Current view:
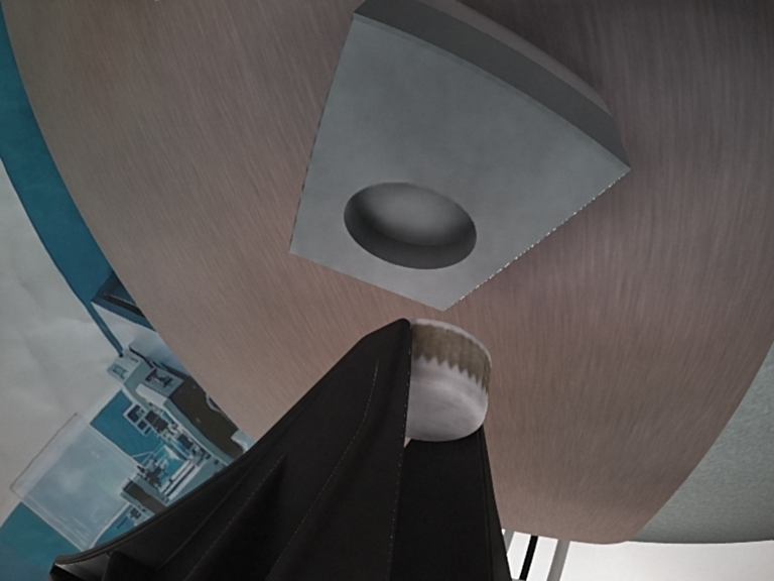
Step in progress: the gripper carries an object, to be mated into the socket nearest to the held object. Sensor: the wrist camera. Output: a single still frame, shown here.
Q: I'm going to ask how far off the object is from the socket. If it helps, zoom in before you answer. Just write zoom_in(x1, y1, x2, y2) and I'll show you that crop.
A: zoom_in(300, 110, 670, 480)
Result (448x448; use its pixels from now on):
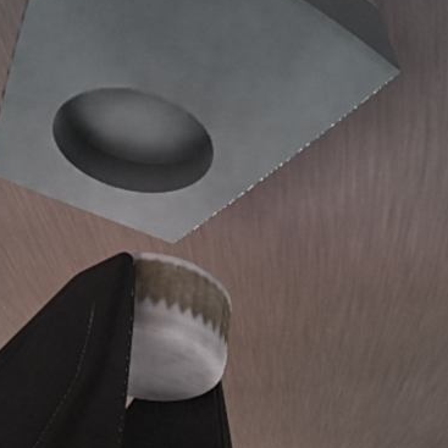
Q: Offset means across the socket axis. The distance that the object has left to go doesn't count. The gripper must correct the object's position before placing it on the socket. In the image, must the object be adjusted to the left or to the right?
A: To the left
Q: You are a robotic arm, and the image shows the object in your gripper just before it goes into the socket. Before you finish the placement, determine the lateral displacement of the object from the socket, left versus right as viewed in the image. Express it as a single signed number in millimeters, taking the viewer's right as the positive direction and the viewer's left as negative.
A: +11.9 mm
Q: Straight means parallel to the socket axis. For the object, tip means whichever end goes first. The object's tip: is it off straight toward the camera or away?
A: Away, by 17.6°.
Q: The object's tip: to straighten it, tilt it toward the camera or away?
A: Toward, by 17.6°.
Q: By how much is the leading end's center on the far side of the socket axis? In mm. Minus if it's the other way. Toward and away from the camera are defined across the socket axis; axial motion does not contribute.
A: 7.2
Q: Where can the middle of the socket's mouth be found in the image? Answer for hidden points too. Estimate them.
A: x=131, y=147
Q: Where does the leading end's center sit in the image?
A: x=155, y=303
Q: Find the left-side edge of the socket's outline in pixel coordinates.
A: x=52, y=131
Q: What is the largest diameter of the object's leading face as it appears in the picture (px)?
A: 150 px
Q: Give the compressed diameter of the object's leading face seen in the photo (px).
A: 89 px
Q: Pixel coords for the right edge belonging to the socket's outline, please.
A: x=211, y=164
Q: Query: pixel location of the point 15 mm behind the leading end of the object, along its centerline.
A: x=142, y=368
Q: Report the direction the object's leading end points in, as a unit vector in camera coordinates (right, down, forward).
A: [0.23, -0.67, 0.70]
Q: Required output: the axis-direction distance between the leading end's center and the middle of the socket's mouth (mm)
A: 31.1 mm
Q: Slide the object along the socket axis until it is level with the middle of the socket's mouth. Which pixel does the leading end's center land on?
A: x=179, y=176
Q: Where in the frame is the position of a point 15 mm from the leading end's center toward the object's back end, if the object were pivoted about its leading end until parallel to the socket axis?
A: x=140, y=376
